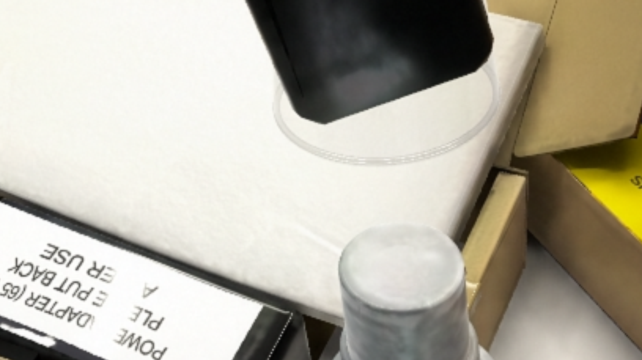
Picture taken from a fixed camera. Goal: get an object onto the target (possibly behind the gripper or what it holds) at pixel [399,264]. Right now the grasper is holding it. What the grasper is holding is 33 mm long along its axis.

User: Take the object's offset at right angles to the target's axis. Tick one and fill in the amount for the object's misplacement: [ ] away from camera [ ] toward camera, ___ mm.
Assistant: Toward camera, 1.7 mm

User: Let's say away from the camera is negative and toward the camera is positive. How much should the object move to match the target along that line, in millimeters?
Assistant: -1.7 mm

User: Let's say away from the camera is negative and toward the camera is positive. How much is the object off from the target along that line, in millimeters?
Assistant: +1.7 mm

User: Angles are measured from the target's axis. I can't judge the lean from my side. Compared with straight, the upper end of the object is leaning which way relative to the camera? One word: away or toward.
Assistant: away

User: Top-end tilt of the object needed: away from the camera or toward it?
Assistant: The top end needs tilting 6° toward the camera.

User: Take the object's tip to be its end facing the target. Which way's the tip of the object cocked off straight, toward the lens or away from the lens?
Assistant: Toward
